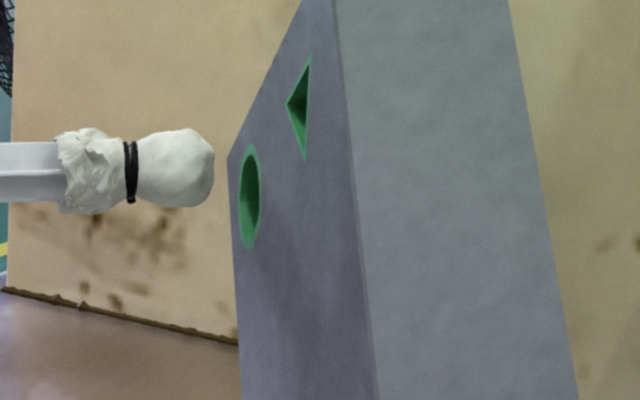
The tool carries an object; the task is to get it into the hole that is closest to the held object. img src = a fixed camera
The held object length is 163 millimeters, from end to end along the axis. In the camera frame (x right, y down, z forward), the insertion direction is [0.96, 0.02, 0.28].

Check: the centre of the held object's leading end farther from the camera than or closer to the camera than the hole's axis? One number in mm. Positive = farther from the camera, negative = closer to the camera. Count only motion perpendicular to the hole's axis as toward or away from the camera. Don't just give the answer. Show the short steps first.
Leading end at (213, 169), hole at (249, 197)
Gap along the axis ≈ 6.8 mm
Pushed straight in, it lands at (241, 170)
Its miss has a component of 9.1 px farther from the camera
Scale that way ≈ 0.92 px/mm
Offset = 9.1 / 0.92 = 9.9 mm
Answer: 9.9

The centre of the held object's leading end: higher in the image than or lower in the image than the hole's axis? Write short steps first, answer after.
Leading end at (213, 169), hole at (249, 197)
Gap along the axis ≈ 6.8 mm
Pushed straight in, it lands at (241, 170)
Its miss has a component of 27.6 px up in the image
Scale that way ≈ 4.18 px/mm
Offset = 27.6 / 4.18 = 6.6 mm
Answer: Higher

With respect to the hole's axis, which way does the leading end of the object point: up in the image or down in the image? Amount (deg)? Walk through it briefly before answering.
Leading end at (213, 169)
30 mm back along its center line: (86, 172)
If it were straight, that would be at (87, 165)
The difference has a component of 6.8 px down in the image
At about 4.28 px/mm, that's 6.8 / 4.28 = 1.6 mm
Its tail end leans asin(1.6 / 30) = 3° that way, so its leading end points up in the image
Answer: Up, 3 deg

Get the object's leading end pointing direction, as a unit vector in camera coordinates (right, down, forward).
[0.96, -0.03, 0.28]
